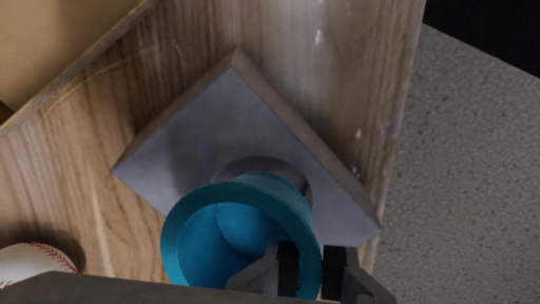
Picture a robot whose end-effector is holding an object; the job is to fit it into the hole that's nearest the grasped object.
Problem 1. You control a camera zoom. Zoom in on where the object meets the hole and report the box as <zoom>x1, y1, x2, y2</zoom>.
<zoom>140, 54, 390, 304</zoom>
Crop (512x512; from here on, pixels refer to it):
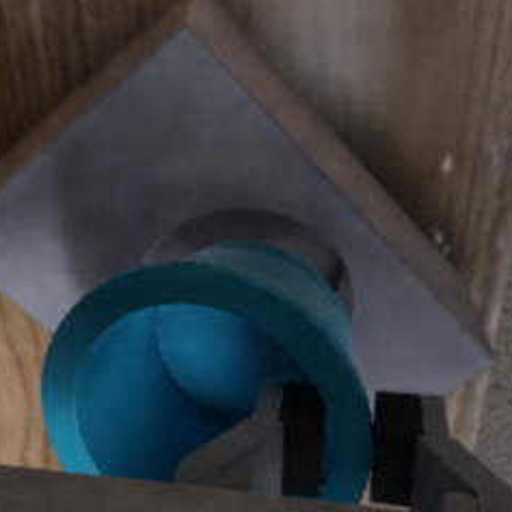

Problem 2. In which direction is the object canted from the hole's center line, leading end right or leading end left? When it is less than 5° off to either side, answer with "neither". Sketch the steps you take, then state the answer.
Leading end at (250, 337)
30 mm back along its center line: (215, 397)
If it were straight, that would be at (248, 417)
The difference has a component of 33.6 px left
At about 4.33 px/mm, that's 33.6 / 4.33 = 7.8 mm
Its tail end leans asin(7.8 / 30) = 15° that way, so its leading end points right
Answer: right

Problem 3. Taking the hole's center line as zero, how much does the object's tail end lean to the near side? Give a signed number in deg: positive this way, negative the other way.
9

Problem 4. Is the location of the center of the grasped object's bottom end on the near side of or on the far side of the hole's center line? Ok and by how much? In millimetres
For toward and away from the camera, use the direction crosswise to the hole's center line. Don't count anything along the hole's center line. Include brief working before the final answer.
Leading end at (250, 337), hole at (242, 305)
Gap along the axis ≈ 21.8 mm
Pushed straight in, it lands at (251, 291)
Its miss has a component of 14.9 px to the near side
Scale that way ≈ 2.84 px/mm
Offset = 14.9 / 2.84 = 5.2 mm
Answer: near side, 5.2 mm

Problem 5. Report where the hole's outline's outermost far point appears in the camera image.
(240, 391)

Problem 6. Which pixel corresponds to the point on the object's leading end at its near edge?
(257, 242)

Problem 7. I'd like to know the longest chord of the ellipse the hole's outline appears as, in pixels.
222 px

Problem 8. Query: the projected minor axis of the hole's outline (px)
183 px

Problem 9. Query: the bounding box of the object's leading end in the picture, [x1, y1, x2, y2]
[154, 241, 352, 427]

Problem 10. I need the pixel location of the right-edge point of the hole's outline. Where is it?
(353, 308)

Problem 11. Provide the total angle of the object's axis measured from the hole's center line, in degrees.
17°

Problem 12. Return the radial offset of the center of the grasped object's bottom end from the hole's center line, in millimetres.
5.7 mm
